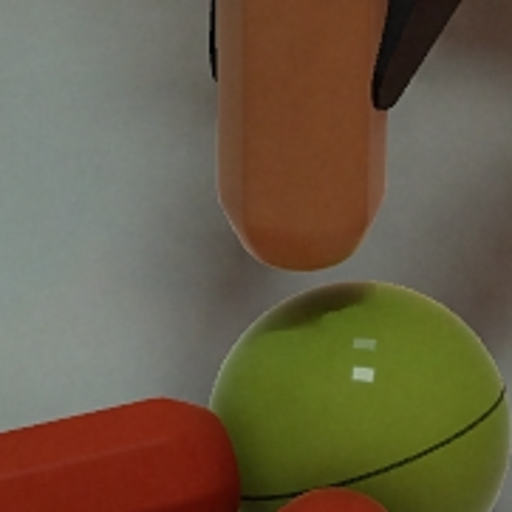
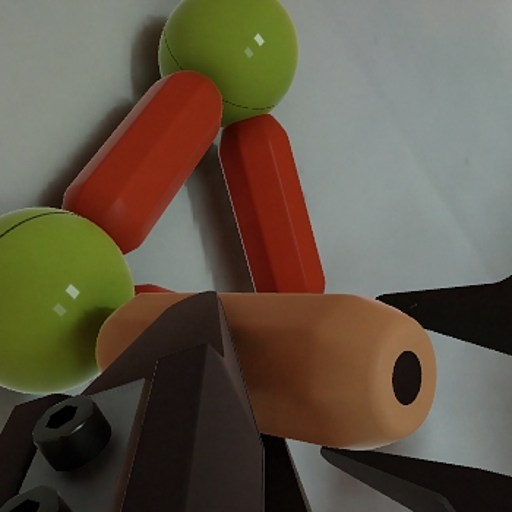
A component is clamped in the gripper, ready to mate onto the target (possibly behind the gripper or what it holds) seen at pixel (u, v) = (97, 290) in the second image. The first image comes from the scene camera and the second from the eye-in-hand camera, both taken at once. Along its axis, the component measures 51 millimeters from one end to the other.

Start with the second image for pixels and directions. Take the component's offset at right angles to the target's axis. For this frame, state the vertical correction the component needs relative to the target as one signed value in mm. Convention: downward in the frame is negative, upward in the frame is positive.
+10.2 mm

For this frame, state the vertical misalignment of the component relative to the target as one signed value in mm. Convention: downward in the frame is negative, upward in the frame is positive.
-10.2 mm

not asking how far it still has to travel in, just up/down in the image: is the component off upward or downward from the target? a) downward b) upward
a

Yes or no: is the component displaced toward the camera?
No

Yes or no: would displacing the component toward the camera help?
Yes

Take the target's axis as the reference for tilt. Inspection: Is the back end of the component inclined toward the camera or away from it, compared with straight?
The back end is inclined 2.0° toward the camera.

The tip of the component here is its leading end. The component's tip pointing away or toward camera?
away

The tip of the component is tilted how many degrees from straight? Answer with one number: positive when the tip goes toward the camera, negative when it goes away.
-2.0°

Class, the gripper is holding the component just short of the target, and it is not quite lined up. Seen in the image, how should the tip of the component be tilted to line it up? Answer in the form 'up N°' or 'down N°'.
down 6.3°

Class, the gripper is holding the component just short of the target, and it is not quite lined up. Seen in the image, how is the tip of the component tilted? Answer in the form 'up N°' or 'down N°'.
up 6.3°
